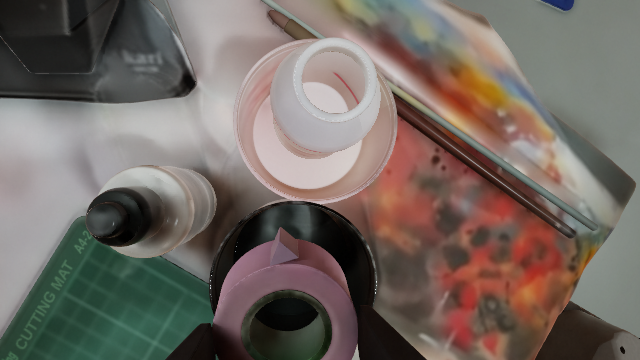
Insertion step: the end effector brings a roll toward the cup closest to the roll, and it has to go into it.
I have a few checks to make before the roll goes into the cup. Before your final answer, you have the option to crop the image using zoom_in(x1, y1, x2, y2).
zoom_in(160, 30, 490, 360)
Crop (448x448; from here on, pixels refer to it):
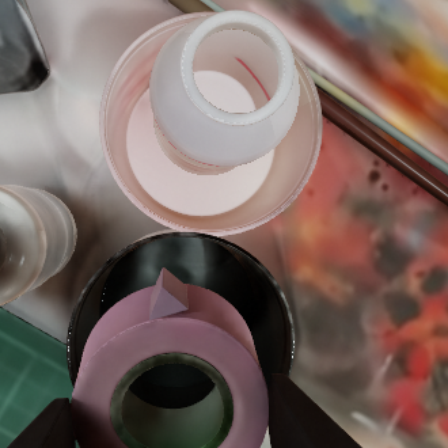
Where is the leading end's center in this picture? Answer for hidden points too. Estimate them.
(171, 365)
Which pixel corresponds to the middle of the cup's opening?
(183, 346)
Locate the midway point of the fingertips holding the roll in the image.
(171, 408)
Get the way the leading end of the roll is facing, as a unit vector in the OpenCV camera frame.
[-0.09, -0.20, 0.98]
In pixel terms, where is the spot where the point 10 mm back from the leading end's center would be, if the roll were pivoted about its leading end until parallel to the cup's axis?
(171, 379)
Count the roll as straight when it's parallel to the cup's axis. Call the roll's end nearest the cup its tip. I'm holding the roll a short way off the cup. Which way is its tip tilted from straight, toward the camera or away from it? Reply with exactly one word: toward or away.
toward
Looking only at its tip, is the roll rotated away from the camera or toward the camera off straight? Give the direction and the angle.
Toward the camera, 11°
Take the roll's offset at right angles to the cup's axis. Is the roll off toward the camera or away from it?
toward
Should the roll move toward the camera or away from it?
away
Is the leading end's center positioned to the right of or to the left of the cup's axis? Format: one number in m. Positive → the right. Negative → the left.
-0.004
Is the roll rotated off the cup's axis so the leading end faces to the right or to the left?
right
